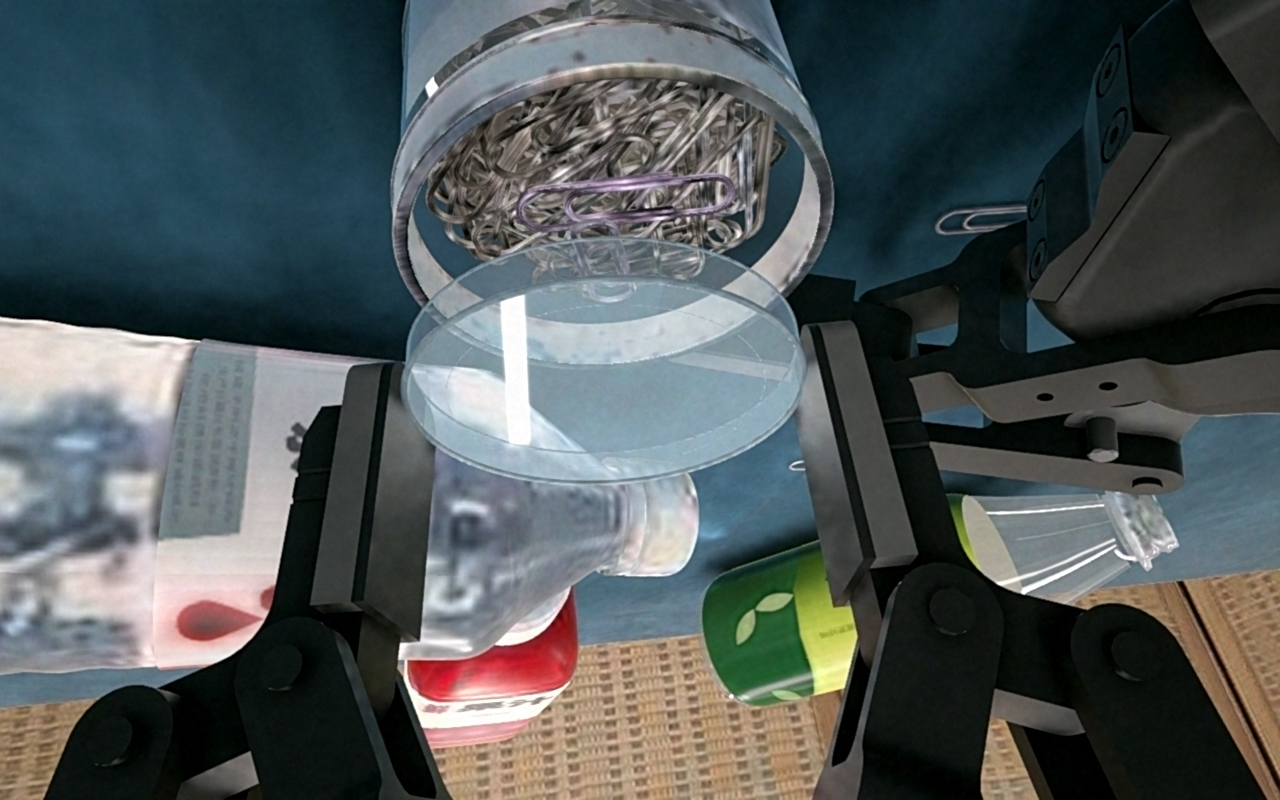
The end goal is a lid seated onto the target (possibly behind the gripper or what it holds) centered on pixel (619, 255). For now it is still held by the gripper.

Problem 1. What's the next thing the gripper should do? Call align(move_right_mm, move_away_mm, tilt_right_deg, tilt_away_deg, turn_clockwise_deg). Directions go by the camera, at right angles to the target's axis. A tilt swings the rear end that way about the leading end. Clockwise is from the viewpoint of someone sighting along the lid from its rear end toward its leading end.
align(4.1, -24.4, 3, 1, 0)
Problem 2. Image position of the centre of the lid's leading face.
(606, 367)
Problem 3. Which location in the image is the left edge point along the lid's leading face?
(415, 384)
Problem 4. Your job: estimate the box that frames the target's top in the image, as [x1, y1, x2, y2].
[394, 61, 833, 369]
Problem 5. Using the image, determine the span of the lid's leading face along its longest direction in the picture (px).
392 px
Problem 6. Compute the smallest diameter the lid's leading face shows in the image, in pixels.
215 px
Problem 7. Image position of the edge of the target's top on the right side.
(833, 227)
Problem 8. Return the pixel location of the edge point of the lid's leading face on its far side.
(619, 451)
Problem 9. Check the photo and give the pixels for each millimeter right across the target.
7.5
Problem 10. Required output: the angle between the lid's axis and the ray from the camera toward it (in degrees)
58°
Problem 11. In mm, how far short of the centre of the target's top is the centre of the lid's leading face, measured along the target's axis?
2 mm
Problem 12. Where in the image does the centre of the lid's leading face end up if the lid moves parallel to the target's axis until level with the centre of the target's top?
(604, 357)
